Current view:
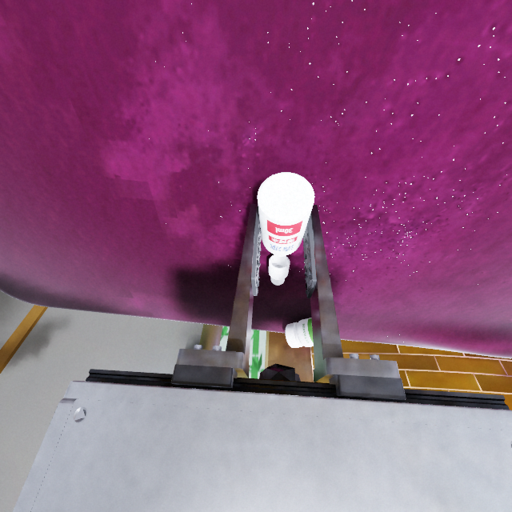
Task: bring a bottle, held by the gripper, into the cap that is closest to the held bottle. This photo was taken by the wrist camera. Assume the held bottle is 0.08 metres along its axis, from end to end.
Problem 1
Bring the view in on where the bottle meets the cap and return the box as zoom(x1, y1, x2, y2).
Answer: zoom(230, 170, 350, 290)
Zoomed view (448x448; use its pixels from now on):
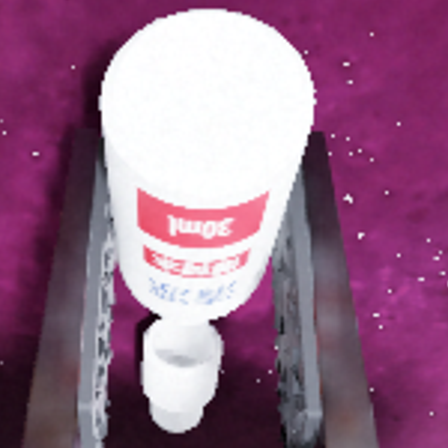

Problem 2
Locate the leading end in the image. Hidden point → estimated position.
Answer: (187, 295)

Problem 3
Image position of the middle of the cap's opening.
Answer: (182, 342)

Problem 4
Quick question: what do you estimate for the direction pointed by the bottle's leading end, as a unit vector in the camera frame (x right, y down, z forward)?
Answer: [0.06, 0.31, 0.95]

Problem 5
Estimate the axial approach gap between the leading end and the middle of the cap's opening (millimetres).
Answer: 19.8

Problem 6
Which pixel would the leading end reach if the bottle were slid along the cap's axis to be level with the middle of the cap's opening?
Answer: (181, 353)

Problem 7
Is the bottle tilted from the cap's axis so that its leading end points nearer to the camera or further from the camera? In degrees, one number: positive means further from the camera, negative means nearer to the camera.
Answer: 23.6

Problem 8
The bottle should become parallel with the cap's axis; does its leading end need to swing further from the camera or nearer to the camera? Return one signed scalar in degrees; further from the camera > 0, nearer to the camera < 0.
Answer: -23.6
